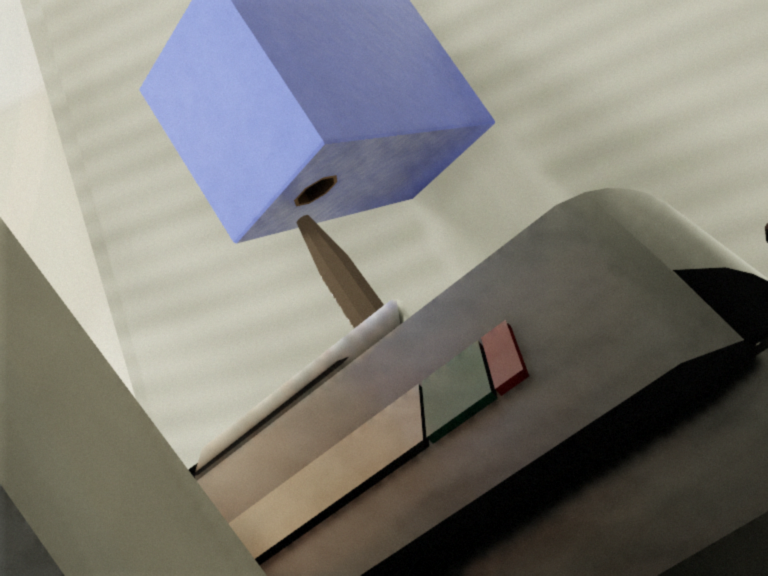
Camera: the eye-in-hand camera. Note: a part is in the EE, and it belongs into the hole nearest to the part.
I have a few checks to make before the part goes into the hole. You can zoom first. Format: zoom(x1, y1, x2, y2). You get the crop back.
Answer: zoom(220, 150, 420, 350)
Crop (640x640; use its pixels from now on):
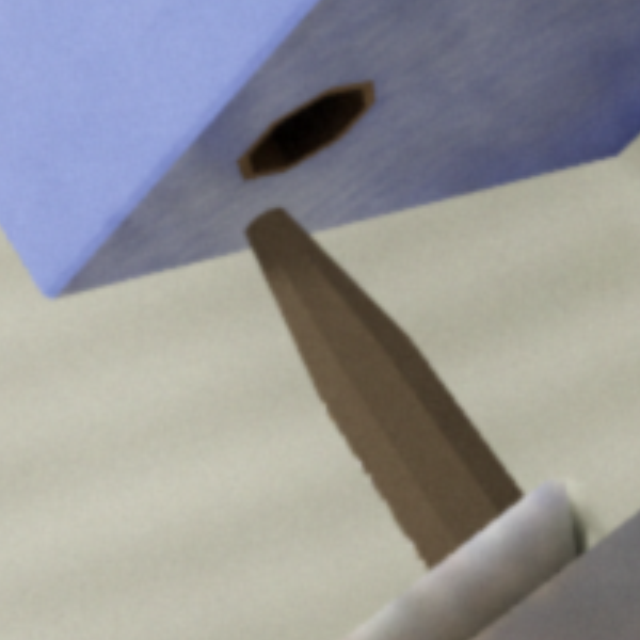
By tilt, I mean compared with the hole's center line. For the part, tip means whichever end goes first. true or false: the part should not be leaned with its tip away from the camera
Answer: true
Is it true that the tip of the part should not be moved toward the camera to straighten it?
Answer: No
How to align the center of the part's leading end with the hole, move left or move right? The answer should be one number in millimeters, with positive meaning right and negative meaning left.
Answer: 5.3
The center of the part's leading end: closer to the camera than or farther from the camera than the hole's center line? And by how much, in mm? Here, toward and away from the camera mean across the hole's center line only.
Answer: farther, 0.5 mm
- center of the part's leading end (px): [261, 218]
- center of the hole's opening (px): [307, 131]
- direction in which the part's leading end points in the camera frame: [-0.55, -0.80, 0.24]
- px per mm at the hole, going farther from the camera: 5.1
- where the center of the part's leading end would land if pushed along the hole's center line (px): [236, 179]
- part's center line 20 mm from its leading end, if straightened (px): [435, 489]
